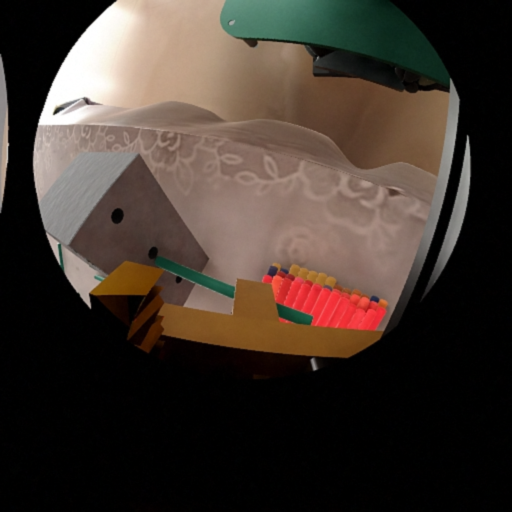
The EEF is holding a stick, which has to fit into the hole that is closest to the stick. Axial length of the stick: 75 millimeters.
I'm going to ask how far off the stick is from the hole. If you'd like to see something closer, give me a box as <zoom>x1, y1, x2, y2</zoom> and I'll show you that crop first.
<zoom>120, 210, 220, 310</zoom>
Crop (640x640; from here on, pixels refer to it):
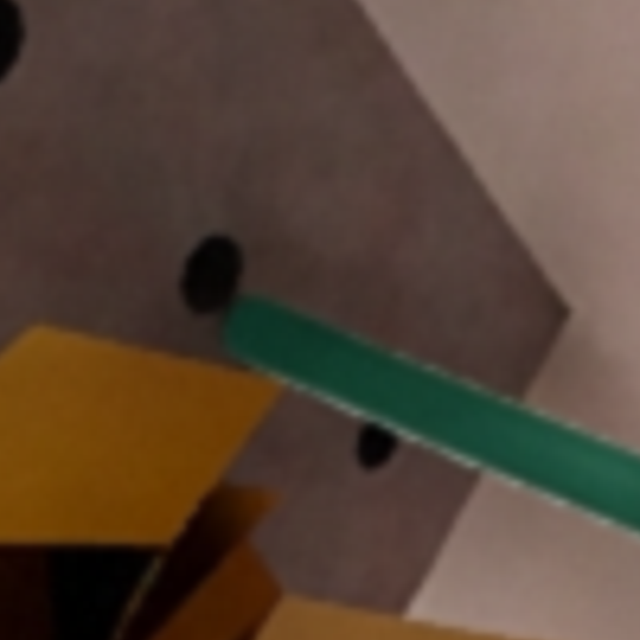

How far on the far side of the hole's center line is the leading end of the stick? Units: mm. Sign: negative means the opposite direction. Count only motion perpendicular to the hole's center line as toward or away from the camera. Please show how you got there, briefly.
Leading end at (243, 325), hole at (212, 274)
Gap along the axis ≈ 2.4 mm
Pushed straight in, it lands at (221, 315)
Its miss has a component of 24.2 px further from the camera
Scale that way ≈ 8.75 px/mm
Offset = 24.2 / 8.75 = 2.8 mm
Final answer: 2.8

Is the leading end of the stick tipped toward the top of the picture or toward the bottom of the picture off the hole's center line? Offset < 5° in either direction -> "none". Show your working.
Leading end at (243, 325)
30 mm back along its center line: (569, 465)
If it were straight, that would be at (565, 460)
The difference has a component of 3.2 px toward the bottom of the picture
At about 15.19 px/mm, that's 3.2 / 15.19 = 0.2 mm
Its rear end leans asin(0.2 / 30) = 0° that way
Final answer: none

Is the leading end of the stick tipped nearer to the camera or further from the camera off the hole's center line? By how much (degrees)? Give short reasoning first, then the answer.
Leading end at (243, 325)
30 mm back along its center line: (569, 465)
If it were straight, that would be at (565, 460)
The difference has a component of 5.9 px further from the camera
At about 7.2 px/mm, that's 5.9 / 7.2 = 0.8 mm
Its rear end leans asin(0.8 / 30) = 2° that way, so its leading end points nearer to the camera
Final answer: Nearer, 2°

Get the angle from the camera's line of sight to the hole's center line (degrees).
48°

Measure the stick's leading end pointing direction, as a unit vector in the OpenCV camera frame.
[-0.90, -0.30, 0.32]
